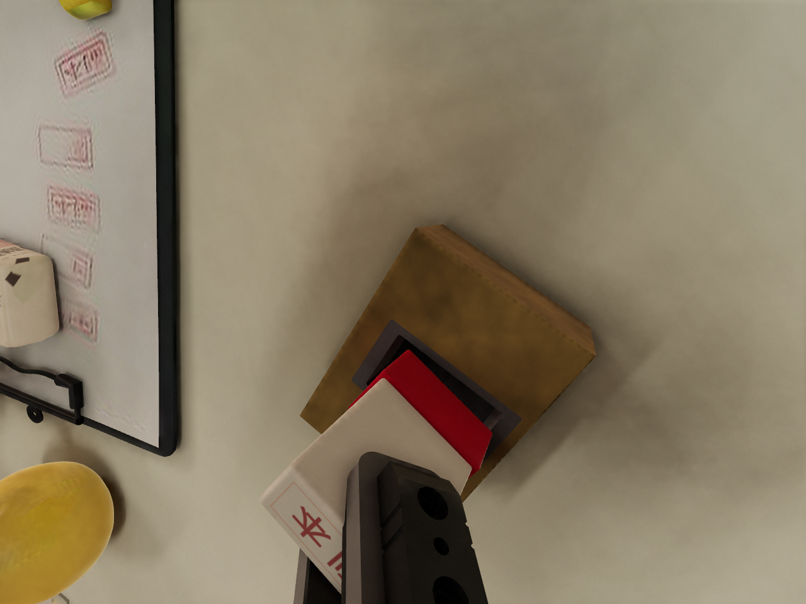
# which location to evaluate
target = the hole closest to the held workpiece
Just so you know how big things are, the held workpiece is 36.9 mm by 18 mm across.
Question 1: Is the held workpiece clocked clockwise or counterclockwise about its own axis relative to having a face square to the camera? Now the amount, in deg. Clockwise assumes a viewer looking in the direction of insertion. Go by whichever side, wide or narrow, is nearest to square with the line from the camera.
9.5° clockwise
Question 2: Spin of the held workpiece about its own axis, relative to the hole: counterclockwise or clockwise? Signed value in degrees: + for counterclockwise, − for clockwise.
-7.8
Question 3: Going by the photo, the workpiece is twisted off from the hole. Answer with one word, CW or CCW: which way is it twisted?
CW
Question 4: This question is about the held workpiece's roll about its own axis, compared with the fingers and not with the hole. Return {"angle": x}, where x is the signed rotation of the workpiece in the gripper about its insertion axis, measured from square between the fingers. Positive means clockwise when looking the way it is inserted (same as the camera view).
{"angle": 7.3}
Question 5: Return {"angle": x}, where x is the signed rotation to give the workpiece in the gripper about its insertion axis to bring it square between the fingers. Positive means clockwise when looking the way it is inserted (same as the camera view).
{"angle": -7.3}
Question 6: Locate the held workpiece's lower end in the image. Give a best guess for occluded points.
x=432, y=406
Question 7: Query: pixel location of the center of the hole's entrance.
x=430, y=398
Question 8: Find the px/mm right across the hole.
2.9
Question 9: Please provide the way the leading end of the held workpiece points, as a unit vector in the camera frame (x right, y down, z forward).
[0.36, -0.20, 0.91]
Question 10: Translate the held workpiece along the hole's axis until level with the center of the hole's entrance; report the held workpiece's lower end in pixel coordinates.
x=436, y=400
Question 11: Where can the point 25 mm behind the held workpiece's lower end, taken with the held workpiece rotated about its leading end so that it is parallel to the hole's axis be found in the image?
x=406, y=445
